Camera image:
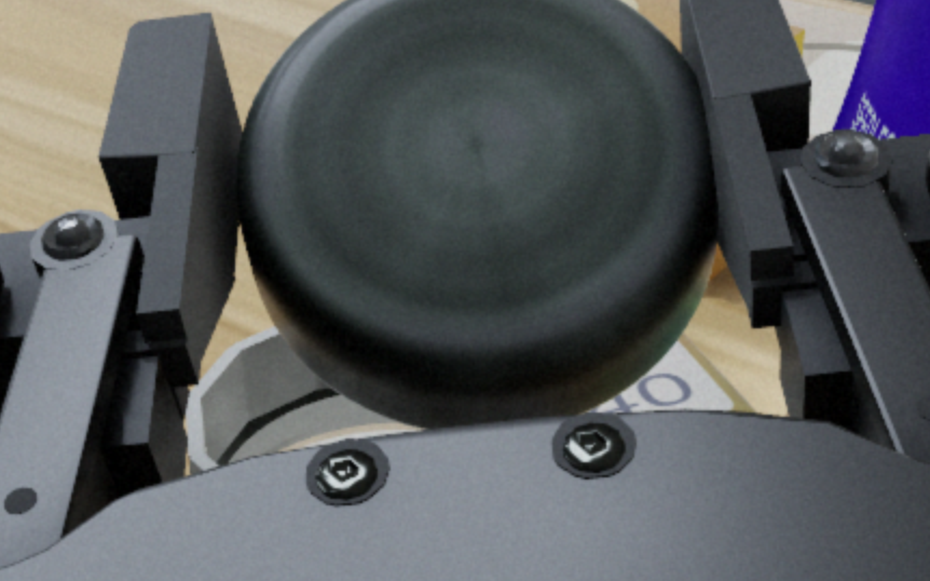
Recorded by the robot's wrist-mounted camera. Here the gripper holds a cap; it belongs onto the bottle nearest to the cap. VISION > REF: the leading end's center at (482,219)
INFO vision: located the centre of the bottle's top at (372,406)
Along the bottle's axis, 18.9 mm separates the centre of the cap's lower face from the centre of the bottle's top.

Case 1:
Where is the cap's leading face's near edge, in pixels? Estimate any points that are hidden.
(500,437)

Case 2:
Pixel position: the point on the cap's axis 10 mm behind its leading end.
(478,161)

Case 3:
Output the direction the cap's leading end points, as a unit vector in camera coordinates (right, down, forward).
[0.03, 0.44, 0.90]

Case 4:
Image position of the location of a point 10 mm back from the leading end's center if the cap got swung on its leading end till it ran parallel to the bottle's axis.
(482,117)

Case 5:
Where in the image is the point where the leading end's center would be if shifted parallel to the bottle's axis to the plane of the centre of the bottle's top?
(483,392)

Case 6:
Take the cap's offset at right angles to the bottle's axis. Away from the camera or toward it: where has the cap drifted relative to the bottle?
Away from it

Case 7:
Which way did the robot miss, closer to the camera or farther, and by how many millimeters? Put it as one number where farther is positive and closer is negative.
+1.7 mm

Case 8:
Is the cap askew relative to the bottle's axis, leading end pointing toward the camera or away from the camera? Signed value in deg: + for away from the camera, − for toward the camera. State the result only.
+32

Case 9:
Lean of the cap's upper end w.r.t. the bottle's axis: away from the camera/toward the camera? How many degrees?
toward, 32°

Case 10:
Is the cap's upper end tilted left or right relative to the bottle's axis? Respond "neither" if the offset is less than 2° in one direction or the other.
left

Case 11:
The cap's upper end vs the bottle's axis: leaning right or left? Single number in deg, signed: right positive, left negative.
-3

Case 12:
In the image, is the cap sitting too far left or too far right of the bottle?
Right

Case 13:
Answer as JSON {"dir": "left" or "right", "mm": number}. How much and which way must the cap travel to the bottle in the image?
{"dir": "left", "mm": 10.4}
